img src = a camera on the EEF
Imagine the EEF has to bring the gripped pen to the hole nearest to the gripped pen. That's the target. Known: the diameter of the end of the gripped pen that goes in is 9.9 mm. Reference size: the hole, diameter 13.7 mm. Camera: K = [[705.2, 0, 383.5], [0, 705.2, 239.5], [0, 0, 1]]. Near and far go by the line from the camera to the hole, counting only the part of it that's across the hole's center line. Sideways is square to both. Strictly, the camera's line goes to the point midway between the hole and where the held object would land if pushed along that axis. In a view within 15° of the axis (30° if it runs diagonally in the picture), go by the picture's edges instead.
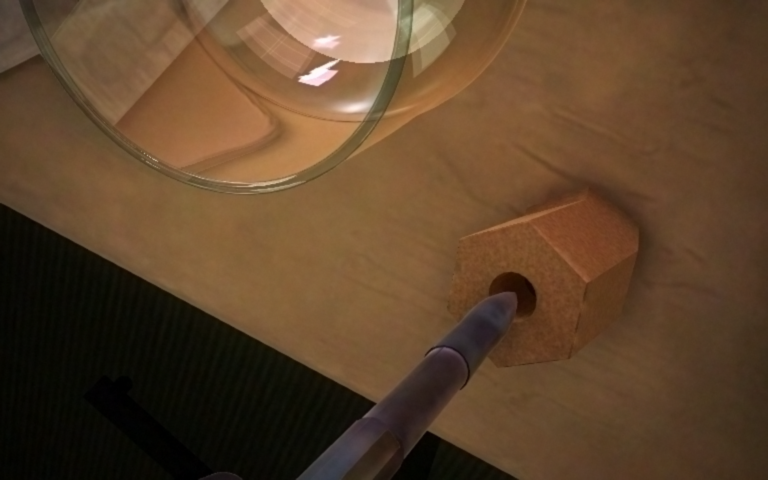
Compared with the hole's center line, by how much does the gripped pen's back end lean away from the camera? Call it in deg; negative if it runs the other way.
-7
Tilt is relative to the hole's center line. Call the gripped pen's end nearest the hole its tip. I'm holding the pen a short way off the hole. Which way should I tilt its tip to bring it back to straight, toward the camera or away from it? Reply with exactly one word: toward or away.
toward
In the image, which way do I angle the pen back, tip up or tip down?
Tip down
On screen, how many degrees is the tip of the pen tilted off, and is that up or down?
7°, up
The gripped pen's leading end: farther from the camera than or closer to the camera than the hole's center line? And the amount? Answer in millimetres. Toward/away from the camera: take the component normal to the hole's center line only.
2.2 mm closer
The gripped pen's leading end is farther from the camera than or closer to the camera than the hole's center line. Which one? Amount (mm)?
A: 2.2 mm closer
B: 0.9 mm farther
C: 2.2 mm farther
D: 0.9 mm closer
A
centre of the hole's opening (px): (512, 297)
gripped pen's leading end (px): (513, 294)
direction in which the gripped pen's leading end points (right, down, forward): [0.42, -0.22, 0.88]
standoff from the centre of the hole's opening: 2.4 mm
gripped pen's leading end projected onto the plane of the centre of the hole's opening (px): (517, 292)
